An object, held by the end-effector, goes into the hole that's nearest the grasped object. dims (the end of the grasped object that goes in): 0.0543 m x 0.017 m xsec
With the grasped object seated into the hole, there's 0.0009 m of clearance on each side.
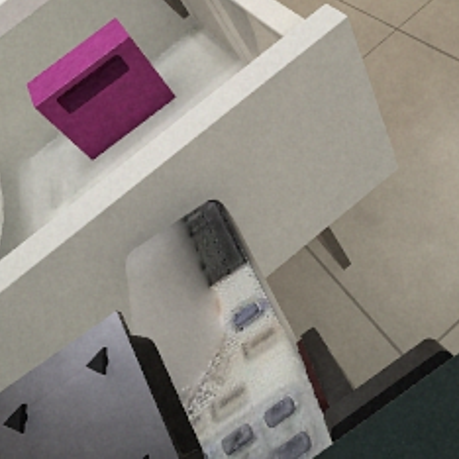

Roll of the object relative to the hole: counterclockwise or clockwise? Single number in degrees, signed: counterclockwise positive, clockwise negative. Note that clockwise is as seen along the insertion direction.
-2
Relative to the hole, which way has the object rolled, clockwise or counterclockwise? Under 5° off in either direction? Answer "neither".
neither
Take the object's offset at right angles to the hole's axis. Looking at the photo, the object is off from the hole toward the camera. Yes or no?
Yes
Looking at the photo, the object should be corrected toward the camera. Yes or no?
No
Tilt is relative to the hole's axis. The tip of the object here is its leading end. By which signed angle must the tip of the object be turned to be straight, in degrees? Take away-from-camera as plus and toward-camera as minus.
-18°
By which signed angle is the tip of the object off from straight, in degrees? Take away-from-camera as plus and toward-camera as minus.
+18°
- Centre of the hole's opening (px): [93, 84]
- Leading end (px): [177, 234]
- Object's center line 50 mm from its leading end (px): [202, 312]
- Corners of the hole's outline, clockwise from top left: [54, 99], [117, 52], [130, 69], [70, 114]
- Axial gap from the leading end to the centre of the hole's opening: 155 mm
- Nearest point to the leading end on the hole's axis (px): [178, 247]
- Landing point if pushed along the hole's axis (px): [92, 73]
